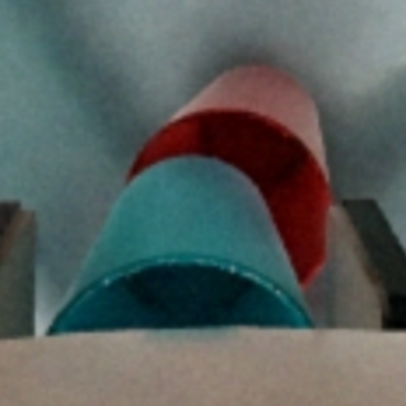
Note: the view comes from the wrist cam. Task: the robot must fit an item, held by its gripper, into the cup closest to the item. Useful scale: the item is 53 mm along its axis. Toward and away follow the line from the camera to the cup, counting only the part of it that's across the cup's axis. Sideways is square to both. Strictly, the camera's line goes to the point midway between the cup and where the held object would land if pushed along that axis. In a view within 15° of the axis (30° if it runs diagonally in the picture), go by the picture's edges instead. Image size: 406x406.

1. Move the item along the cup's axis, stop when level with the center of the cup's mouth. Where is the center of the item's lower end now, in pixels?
x=196, y=222

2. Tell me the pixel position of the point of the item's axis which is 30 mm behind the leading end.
x=186, y=317

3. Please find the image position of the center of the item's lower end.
x=190, y=235

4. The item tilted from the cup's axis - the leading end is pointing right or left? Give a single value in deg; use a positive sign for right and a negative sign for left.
-8

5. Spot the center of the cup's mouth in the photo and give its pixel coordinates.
x=226, y=213

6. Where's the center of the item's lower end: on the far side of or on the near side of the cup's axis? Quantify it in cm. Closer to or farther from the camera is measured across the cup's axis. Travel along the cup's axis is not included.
Far side, 0.4 cm

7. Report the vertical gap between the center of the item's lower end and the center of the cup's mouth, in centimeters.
0.6 cm

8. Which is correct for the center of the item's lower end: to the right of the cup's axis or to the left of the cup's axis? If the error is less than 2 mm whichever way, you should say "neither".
Left

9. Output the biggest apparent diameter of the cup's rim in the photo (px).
203 px

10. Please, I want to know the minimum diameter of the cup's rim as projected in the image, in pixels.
192 px

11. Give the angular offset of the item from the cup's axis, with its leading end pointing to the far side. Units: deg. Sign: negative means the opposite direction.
3

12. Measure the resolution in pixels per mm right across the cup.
5.2
